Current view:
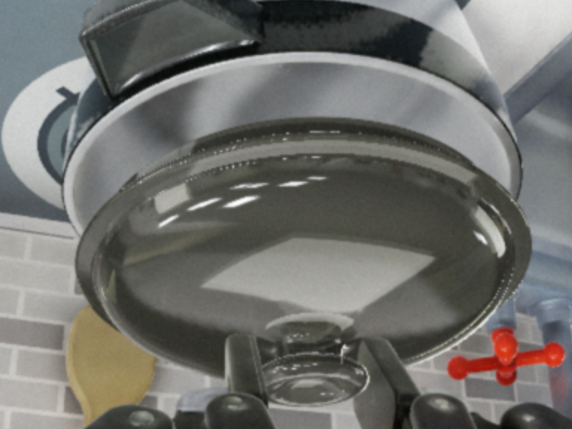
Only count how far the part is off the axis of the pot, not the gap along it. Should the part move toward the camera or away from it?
toward
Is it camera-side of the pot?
No.
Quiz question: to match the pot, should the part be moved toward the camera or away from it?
Toward it
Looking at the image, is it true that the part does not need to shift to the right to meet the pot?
Yes
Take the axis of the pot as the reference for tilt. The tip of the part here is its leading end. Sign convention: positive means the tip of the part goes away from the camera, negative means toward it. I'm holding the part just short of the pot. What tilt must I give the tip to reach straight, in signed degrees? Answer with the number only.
-4
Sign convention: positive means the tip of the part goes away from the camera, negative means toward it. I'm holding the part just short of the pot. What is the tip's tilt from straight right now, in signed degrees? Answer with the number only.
4
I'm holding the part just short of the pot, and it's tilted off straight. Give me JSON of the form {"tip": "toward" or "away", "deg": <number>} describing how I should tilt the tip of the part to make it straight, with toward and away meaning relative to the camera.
{"tip": "toward", "deg": 4}
